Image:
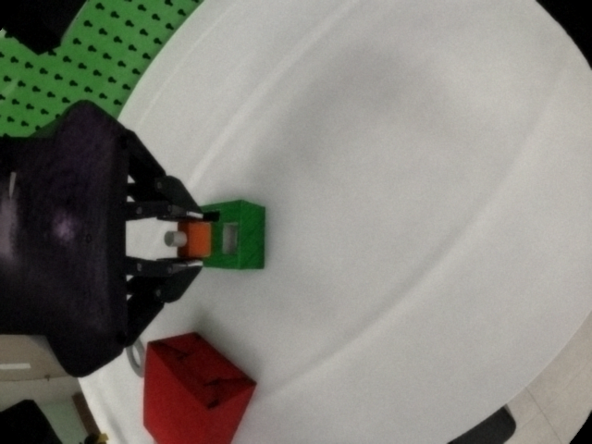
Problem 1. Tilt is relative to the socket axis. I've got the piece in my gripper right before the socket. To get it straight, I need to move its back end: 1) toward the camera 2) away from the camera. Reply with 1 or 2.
2
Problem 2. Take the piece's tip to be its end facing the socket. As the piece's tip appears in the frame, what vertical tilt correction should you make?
Tip tilted down
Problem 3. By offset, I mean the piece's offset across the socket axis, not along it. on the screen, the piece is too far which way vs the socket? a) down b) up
a
